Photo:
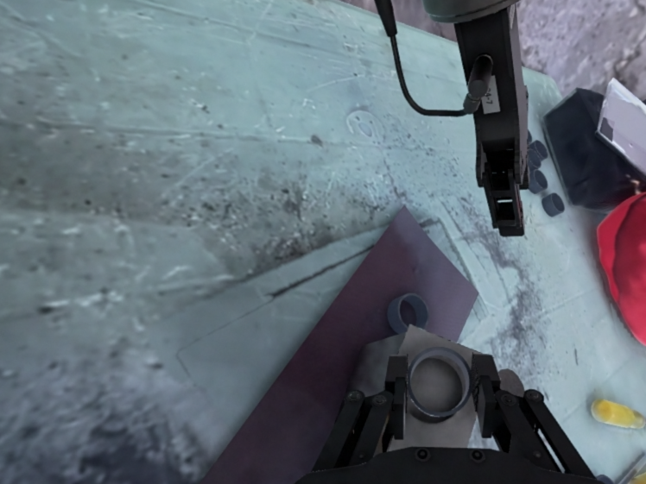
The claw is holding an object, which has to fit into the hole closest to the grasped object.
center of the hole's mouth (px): (432, 388)
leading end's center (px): (438, 383)
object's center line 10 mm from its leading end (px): (439, 381)
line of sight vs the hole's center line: 5 deg
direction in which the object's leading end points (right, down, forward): [0.03, 0.42, 0.91]
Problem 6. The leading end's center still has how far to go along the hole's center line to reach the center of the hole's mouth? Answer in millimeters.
Hard to tell from nearly end-on: roughly 0 to 16 mm. A side view would help.
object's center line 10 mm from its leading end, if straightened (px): (439, 381)
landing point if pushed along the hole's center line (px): (437, 385)
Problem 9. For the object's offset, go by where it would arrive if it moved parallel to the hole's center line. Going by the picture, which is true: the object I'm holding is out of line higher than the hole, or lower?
higher
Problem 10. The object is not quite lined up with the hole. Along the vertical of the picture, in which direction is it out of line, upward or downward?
Upward
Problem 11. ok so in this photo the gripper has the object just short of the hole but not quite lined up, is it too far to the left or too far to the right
too far to the right
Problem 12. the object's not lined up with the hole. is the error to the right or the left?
to the right
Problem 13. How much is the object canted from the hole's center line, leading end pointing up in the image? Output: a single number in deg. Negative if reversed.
0
